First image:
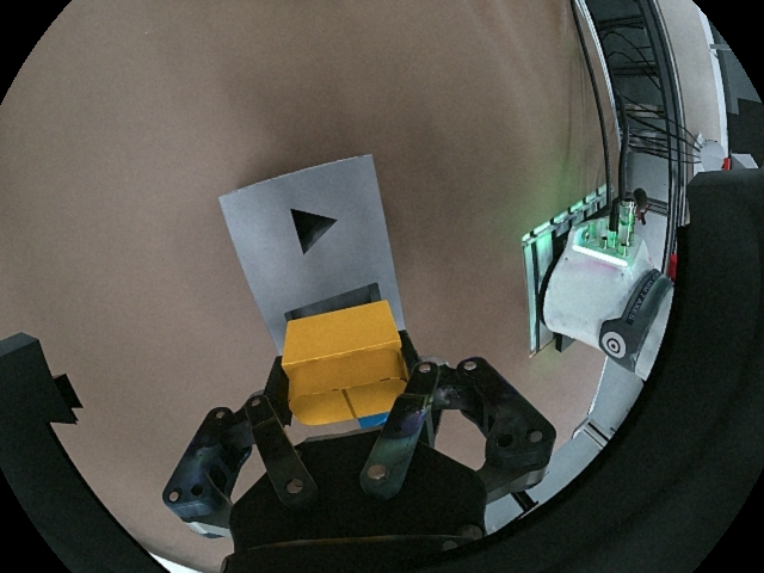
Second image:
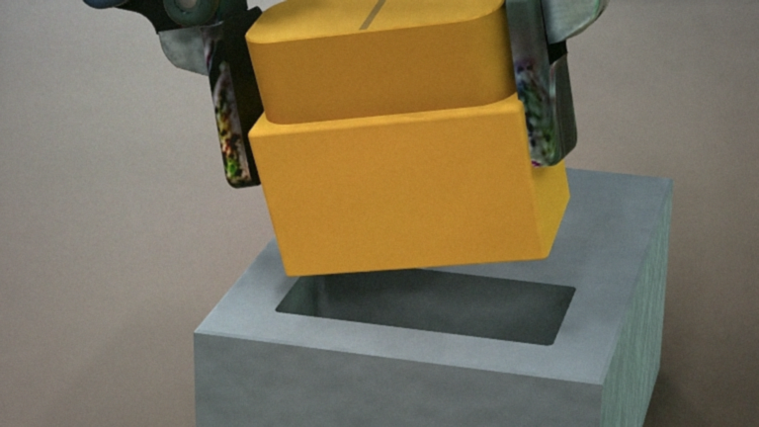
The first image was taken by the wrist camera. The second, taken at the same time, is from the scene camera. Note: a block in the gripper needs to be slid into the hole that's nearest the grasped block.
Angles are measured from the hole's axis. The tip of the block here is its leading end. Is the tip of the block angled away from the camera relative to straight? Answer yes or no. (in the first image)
no
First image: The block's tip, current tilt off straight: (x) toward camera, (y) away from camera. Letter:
x
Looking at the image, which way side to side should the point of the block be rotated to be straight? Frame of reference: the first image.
Left
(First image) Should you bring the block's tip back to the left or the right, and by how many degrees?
The left, 12.1°
